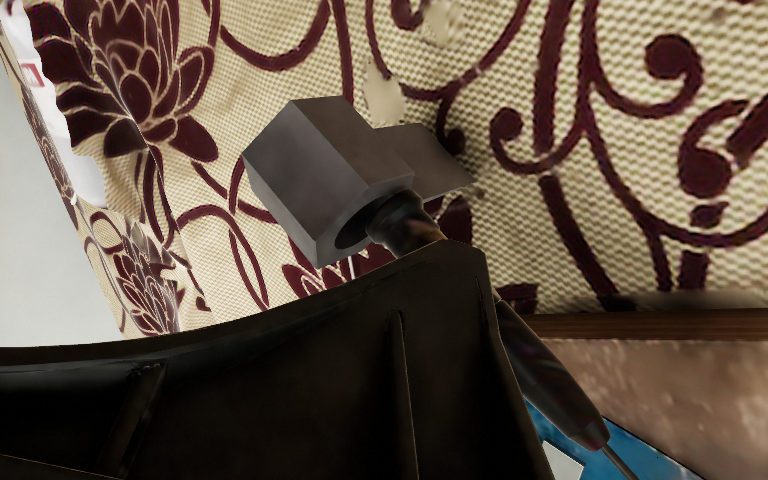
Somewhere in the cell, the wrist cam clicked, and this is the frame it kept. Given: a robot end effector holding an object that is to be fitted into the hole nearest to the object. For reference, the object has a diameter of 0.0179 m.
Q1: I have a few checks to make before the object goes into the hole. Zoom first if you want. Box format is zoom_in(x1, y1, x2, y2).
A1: zoom_in(300, 130, 580, 410)
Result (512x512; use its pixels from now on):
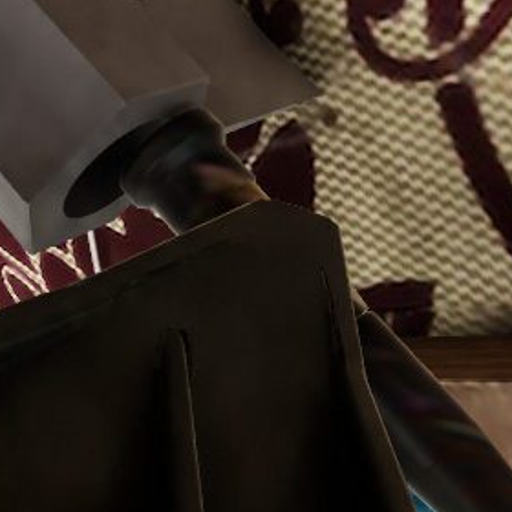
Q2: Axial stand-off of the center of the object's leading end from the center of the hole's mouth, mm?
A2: 2.2 mm
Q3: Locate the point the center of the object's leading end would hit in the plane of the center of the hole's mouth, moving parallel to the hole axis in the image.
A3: (153, 138)
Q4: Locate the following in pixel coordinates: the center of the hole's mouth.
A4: (119, 169)
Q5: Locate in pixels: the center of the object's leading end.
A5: (163, 148)
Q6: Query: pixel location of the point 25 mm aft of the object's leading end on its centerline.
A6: (274, 270)
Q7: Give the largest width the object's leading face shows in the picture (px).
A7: 117
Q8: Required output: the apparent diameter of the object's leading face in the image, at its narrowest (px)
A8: 37
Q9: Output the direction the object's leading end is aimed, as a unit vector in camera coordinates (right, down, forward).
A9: [-0.64, -0.72, 0.28]
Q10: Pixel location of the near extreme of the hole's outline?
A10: (101, 152)
